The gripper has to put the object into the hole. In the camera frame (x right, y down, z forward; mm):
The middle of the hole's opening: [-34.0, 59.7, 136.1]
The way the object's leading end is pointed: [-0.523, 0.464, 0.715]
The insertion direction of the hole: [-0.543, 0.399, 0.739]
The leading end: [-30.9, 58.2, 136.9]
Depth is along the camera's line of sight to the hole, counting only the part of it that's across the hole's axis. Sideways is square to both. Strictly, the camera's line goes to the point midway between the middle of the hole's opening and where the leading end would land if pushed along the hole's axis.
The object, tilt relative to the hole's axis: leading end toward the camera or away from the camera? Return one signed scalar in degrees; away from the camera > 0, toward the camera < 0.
0
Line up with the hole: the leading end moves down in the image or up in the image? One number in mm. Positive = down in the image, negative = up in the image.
1
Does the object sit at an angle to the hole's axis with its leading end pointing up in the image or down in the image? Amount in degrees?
Down, 4 degrees
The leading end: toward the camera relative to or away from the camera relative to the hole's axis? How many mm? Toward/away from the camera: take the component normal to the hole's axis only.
Away, 3 mm
